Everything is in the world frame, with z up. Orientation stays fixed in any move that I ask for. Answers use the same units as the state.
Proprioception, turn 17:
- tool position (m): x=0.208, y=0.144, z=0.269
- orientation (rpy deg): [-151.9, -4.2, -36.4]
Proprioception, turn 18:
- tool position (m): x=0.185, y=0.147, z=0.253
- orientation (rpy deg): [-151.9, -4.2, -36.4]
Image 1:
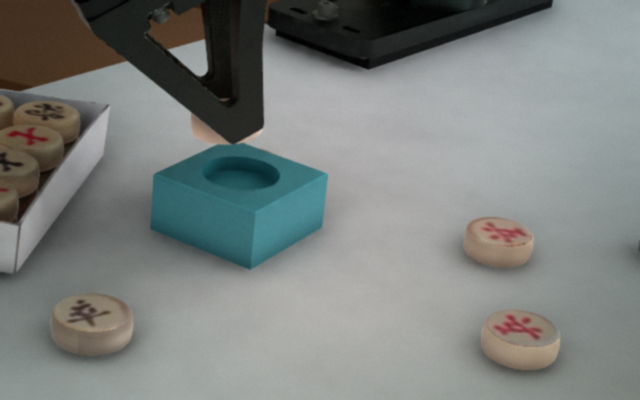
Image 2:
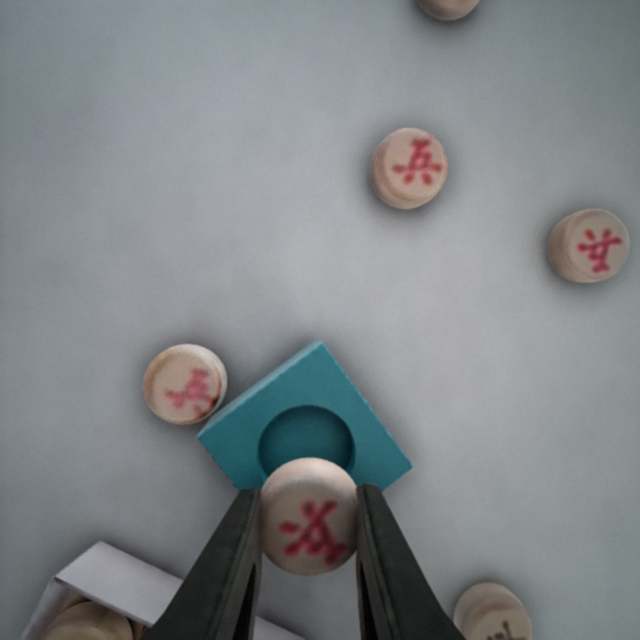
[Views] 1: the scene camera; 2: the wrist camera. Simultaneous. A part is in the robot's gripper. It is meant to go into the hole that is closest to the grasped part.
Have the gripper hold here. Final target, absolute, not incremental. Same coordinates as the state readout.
x=0.185, y=0.147, z=0.253
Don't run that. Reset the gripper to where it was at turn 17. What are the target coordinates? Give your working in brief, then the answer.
Now at x=0.185, y=0.147, z=0.253
Move by x=0.023, y=-0.003, z=0.016
x: 0.185 + 0.023 = 0.208
y: 0.147 - 0.003 = 0.144
z: 0.253 + 0.016 = 0.269
=> x=0.208, y=0.144, z=0.269
